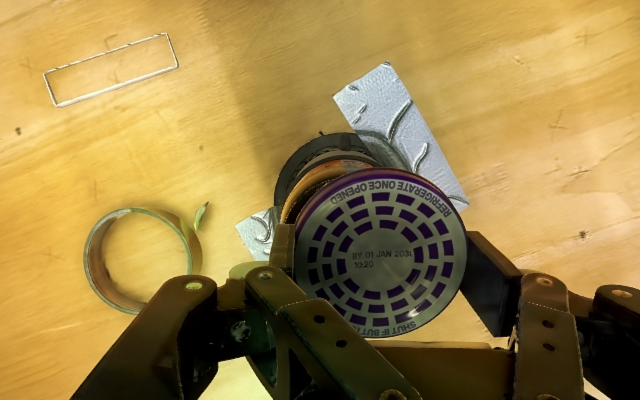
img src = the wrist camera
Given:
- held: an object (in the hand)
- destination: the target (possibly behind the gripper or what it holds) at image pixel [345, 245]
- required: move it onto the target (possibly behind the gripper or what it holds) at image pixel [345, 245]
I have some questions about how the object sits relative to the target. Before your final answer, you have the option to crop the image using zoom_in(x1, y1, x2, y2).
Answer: zoom_in(190, 30, 550, 390)
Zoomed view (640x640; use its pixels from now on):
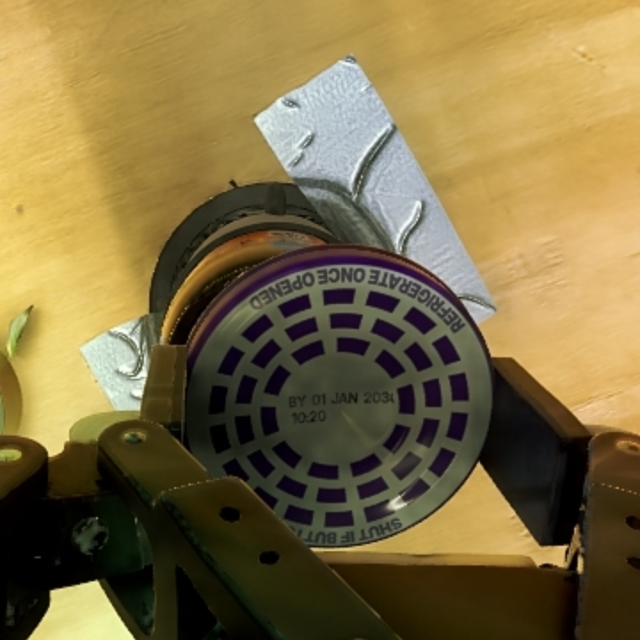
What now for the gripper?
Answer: Swing the object's tail end 5° to the left and 10° toward the top of the picture, pivoting on its leading end. Shift the object 11.1 mm to the left and 6.7 mm toward the bottom of the picture. Then guide it straight on.
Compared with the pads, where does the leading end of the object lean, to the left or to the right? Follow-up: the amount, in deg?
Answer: 0°
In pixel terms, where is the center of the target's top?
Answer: (276, 383)
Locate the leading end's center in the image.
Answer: (331, 394)
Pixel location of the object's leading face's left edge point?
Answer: (176, 398)
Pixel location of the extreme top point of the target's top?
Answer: (277, 269)
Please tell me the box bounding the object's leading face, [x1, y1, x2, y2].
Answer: [176, 242, 485, 529]
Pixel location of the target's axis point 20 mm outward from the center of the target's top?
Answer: (278, 403)
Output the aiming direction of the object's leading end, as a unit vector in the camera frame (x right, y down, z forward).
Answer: [-0.04, -0.30, 0.95]
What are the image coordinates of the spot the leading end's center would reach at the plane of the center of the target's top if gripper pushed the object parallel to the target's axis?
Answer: (319, 359)
